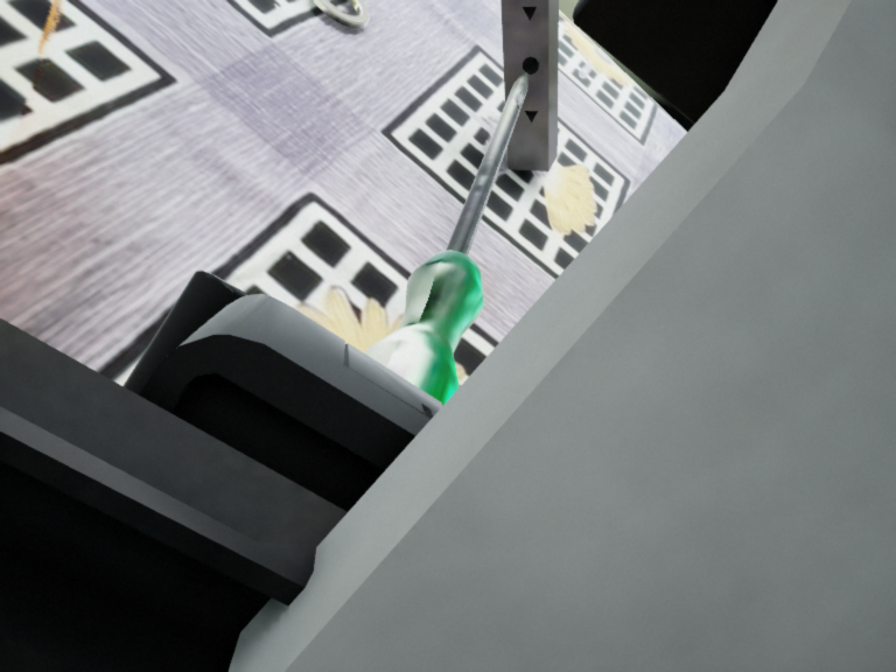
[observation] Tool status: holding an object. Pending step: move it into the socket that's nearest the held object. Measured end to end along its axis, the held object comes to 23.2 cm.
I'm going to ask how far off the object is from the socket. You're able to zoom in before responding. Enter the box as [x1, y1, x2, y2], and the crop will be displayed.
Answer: [460, 40, 580, 160]
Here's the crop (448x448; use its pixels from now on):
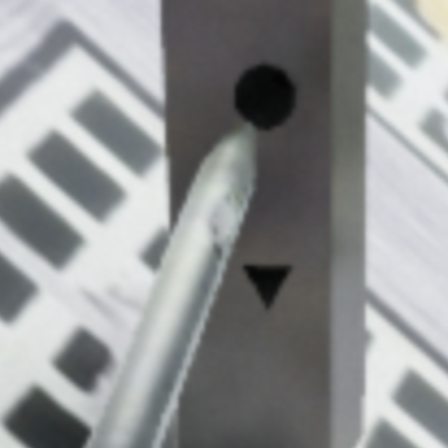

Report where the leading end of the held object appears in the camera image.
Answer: (244, 131)

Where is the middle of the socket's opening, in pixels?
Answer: (264, 97)

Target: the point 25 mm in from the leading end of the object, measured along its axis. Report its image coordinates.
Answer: (209, 213)

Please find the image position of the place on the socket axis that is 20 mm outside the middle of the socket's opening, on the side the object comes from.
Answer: (219, 149)

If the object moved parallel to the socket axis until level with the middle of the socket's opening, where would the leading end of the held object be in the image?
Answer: (253, 120)

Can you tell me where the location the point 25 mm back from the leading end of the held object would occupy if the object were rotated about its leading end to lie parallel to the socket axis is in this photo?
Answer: (186, 200)

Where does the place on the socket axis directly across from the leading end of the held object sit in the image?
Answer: (255, 107)

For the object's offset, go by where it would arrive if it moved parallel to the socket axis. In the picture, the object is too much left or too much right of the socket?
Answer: Too much left

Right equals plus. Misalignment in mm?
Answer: -1.1 mm

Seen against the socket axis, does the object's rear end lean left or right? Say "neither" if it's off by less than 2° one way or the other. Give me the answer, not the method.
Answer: right

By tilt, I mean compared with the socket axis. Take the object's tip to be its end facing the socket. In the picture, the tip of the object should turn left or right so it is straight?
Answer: right

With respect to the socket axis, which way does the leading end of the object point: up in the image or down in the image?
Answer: up

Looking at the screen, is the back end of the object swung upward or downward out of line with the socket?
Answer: downward

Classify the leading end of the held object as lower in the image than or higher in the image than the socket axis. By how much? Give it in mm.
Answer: 2.7 mm lower

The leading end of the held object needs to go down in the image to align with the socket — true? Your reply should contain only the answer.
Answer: no
